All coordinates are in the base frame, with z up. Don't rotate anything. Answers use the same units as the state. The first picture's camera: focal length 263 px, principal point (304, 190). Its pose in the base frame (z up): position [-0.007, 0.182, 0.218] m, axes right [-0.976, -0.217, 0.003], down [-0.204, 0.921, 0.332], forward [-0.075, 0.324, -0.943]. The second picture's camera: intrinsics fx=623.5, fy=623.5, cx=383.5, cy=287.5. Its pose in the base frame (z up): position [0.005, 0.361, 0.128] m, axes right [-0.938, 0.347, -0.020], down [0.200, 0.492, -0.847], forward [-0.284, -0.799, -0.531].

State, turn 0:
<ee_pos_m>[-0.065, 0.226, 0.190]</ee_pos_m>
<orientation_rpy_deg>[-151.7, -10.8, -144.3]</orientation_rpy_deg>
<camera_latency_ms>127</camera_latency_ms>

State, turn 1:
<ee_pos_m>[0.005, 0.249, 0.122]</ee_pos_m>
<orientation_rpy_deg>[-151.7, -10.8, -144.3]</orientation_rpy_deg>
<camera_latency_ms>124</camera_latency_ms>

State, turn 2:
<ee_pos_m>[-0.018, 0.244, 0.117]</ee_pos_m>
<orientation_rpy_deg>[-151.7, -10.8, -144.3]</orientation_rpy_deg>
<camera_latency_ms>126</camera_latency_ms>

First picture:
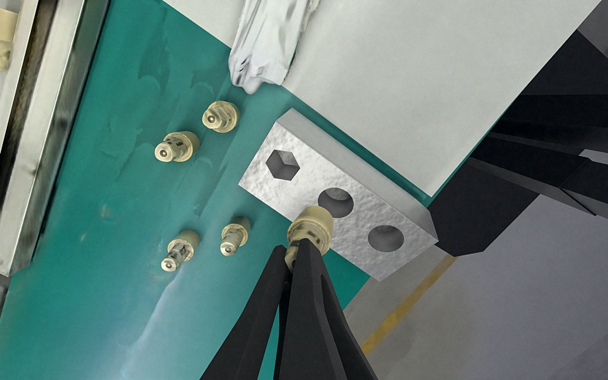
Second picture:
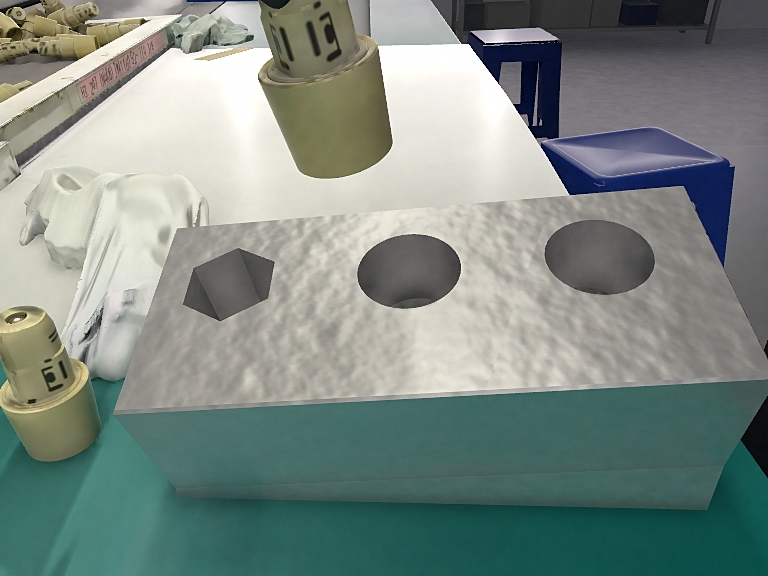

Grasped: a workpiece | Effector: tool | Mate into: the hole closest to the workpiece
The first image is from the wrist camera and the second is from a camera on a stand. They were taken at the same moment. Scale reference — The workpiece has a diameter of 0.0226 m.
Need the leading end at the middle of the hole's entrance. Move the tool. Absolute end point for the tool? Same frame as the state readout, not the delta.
[-0.033, 0.243, 0.086]

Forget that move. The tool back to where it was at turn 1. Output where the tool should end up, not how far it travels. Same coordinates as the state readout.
[0.005, 0.249, 0.122]
